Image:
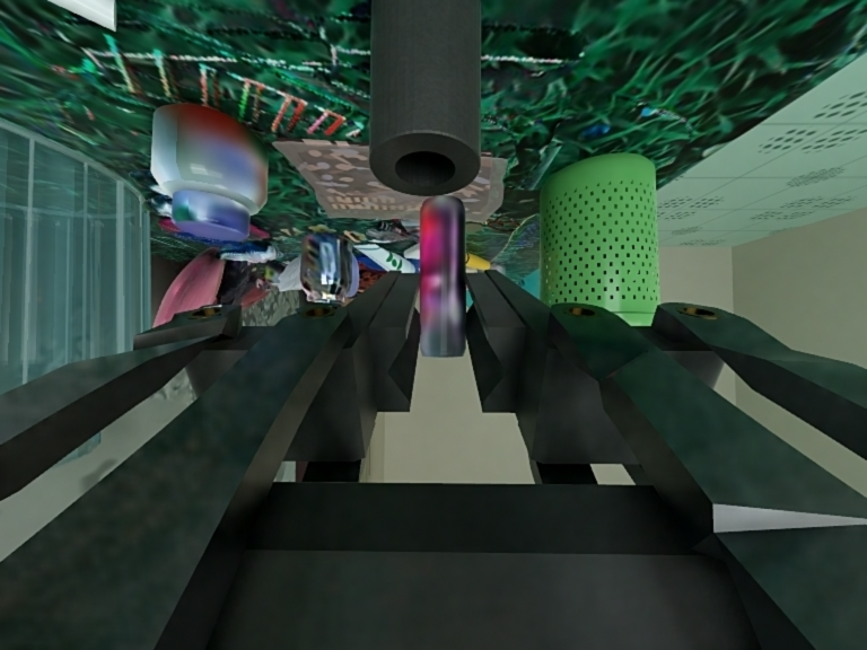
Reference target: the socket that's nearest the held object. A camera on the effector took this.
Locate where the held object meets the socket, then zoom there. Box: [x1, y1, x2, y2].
[300, 50, 610, 360]
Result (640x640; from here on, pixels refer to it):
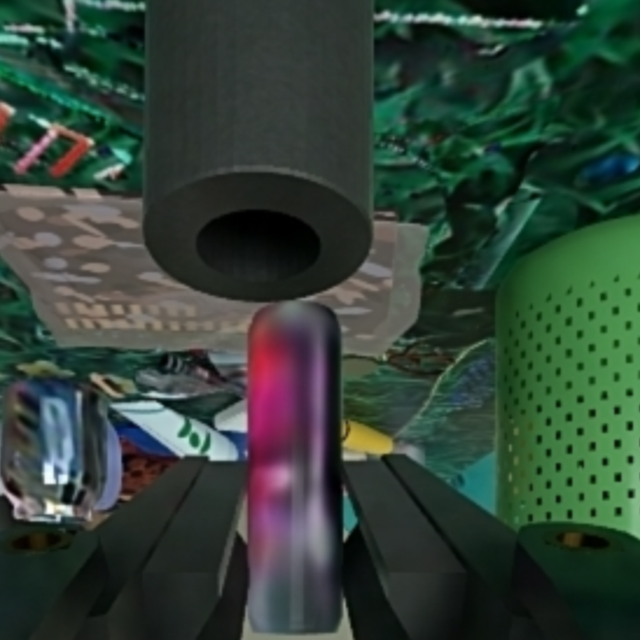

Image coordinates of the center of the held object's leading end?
(294, 320)

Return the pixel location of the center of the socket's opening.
(258, 249)

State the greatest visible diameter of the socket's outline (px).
126 px

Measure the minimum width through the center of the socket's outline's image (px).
71 px

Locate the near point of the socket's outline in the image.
(256, 209)

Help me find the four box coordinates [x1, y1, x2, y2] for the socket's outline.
[195, 209, 321, 281]

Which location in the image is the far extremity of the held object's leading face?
(293, 339)

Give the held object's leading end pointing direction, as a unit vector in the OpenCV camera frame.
[0.00, -1.00, 0.04]

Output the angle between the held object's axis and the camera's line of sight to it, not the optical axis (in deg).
65°

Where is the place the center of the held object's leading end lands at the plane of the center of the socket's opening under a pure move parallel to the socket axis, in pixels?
(294, 277)

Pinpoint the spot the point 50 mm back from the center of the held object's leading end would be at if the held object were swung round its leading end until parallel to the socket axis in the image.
(293, 583)

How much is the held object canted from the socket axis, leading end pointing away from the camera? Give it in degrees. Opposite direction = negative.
0

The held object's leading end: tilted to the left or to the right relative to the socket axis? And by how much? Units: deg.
0°

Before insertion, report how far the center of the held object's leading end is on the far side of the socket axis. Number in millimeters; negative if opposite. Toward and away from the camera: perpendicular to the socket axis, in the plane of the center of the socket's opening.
9

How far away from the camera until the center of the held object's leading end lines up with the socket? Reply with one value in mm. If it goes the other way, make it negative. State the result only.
-9

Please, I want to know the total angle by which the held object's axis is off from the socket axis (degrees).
1°
